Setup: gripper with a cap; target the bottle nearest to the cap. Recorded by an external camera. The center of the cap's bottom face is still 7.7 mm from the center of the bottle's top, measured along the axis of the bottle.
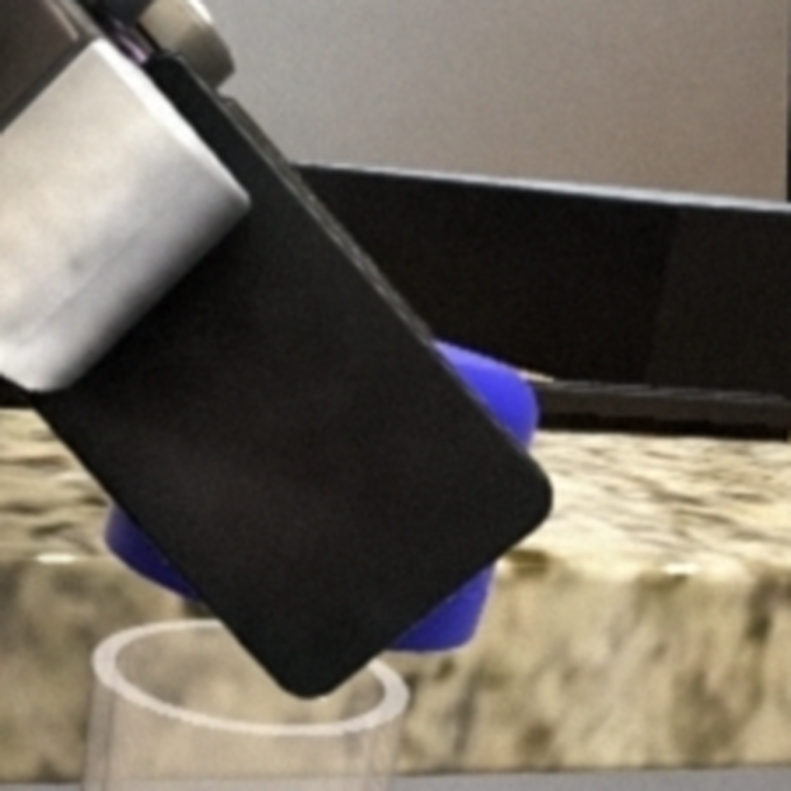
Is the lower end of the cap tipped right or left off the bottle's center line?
Left

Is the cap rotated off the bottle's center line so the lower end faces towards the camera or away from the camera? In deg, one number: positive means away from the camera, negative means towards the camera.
-2.5

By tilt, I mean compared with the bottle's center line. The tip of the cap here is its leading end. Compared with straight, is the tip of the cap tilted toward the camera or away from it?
The tip is tilted 2.5° toward the camera.

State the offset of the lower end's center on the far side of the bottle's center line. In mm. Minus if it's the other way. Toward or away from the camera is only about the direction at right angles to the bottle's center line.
0.7

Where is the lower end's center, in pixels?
[286, 581]

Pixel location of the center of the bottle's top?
[249, 672]

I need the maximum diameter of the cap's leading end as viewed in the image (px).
386

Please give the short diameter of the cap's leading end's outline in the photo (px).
91

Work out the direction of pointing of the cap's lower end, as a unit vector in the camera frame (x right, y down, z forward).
[-0.23, 0.92, 0.31]

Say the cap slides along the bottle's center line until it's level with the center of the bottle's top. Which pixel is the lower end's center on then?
[274, 672]

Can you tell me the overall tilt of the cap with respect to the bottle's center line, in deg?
8.4
